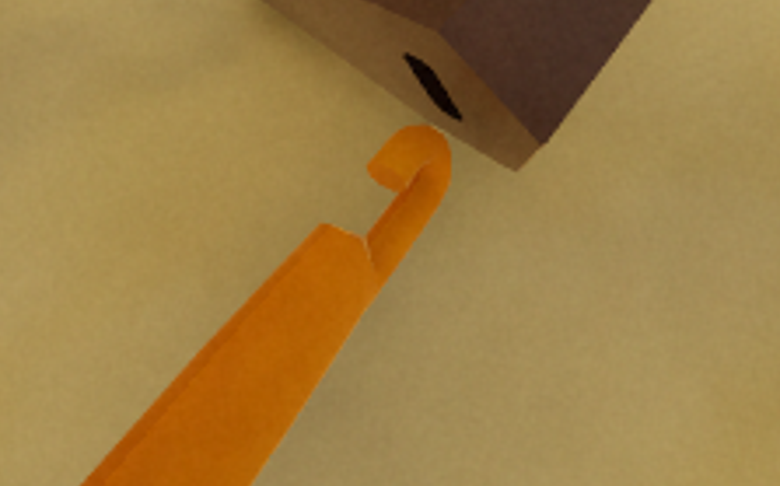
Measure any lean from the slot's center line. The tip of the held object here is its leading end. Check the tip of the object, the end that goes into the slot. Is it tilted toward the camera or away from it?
Away from it

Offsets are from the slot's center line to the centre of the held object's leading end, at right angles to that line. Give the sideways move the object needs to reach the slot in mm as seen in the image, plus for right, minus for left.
-7 mm
